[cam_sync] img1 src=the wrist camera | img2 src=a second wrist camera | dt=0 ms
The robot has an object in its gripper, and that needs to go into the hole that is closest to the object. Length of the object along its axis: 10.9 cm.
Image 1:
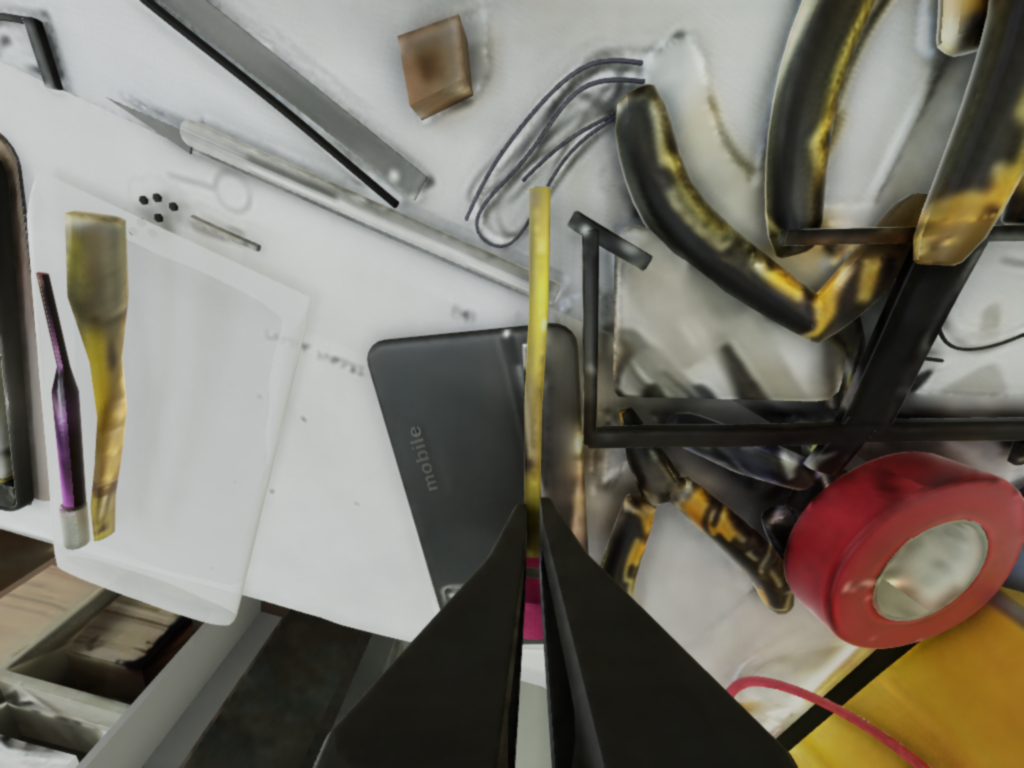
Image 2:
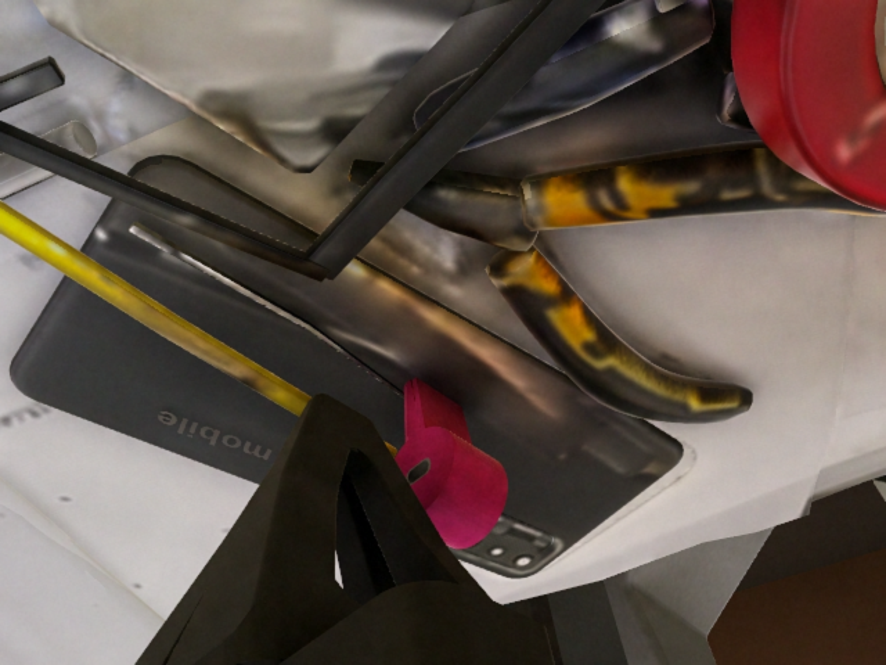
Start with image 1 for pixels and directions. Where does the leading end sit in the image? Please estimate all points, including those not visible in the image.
(532,555)
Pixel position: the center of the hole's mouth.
(532,572)
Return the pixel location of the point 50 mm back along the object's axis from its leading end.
(535,417)
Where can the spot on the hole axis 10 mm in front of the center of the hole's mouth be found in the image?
(533,550)
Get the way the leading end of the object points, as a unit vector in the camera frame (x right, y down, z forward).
[0.00, 0.95, 0.31]
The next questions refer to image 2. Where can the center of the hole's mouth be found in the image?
(418,471)
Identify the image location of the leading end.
(390,457)
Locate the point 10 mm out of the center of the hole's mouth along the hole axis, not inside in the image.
(384,452)
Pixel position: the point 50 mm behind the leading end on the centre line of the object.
(190,333)
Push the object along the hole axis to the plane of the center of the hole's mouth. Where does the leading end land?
(417,473)
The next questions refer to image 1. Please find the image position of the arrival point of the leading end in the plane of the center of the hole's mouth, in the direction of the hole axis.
(532,573)
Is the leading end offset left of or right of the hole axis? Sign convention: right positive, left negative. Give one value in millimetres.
-0.3
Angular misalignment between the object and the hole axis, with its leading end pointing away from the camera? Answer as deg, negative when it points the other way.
-3
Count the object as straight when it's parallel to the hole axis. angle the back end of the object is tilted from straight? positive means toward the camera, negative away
-3°
